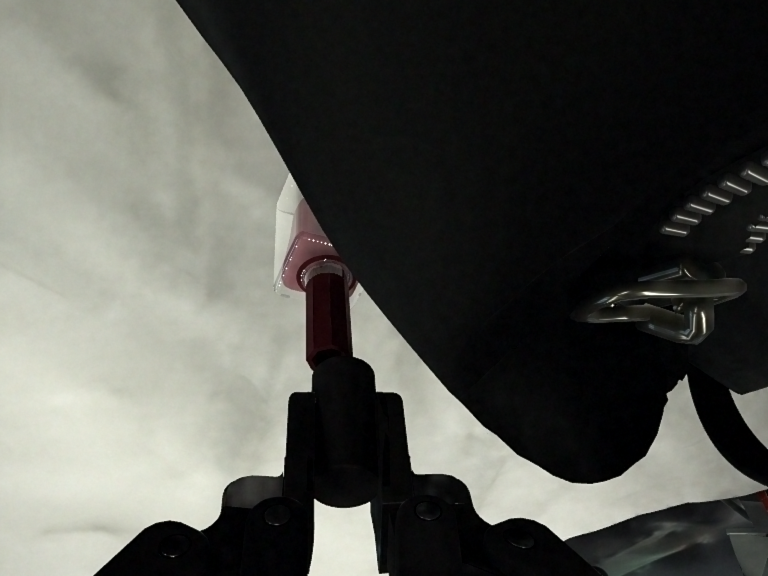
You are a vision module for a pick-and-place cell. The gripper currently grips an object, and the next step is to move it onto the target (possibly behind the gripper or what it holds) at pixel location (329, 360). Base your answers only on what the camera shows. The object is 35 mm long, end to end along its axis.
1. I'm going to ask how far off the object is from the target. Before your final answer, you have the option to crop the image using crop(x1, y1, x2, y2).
crop(260, 340, 480, 560)
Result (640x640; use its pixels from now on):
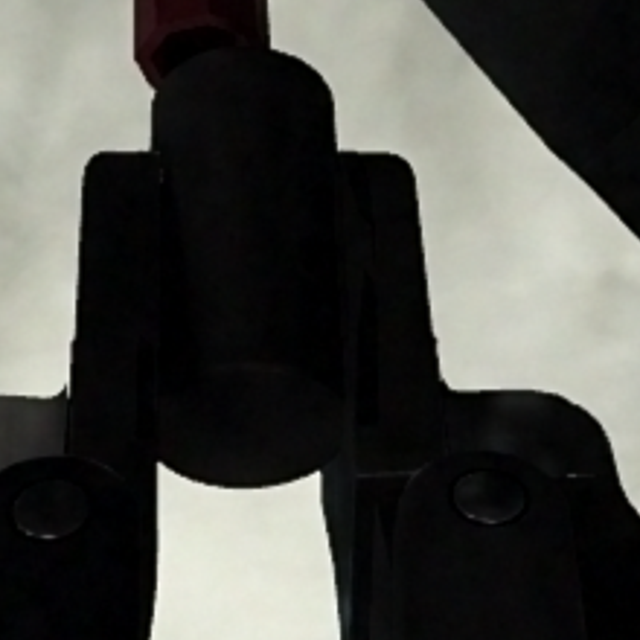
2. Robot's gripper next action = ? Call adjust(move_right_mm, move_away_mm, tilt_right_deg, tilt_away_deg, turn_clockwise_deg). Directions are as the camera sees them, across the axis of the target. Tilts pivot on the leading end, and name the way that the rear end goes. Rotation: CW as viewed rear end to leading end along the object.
adjust(-3.5, -2.1, 1, 6, 0)
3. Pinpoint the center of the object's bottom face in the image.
(242, 108)
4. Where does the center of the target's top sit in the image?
(203, 58)
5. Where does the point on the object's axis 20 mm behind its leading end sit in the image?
(246, 283)
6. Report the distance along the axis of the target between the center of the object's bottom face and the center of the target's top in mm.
4.4 mm
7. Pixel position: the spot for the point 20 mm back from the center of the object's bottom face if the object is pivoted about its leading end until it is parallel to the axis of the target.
(252, 296)
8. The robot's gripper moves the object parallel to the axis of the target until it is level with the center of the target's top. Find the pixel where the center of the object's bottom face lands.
(241, 70)
